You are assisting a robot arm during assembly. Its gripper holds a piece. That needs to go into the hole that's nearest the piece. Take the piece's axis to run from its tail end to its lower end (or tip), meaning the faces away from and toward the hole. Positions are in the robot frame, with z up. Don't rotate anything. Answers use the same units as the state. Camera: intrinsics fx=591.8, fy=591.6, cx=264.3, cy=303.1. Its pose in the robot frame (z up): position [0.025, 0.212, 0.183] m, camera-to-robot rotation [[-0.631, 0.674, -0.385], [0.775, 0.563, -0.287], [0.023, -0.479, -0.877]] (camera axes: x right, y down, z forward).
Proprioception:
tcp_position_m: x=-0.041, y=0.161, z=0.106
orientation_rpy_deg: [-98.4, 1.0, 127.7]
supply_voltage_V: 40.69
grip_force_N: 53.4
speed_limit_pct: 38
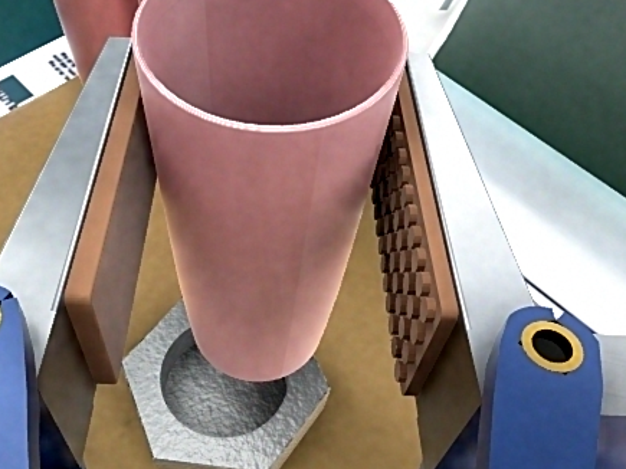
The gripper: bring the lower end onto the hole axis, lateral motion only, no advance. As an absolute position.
x=-0.028, y=0.159, z=0.106
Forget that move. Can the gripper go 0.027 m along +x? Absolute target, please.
x=-0.014, y=0.161, z=0.106
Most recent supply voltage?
40.69 V
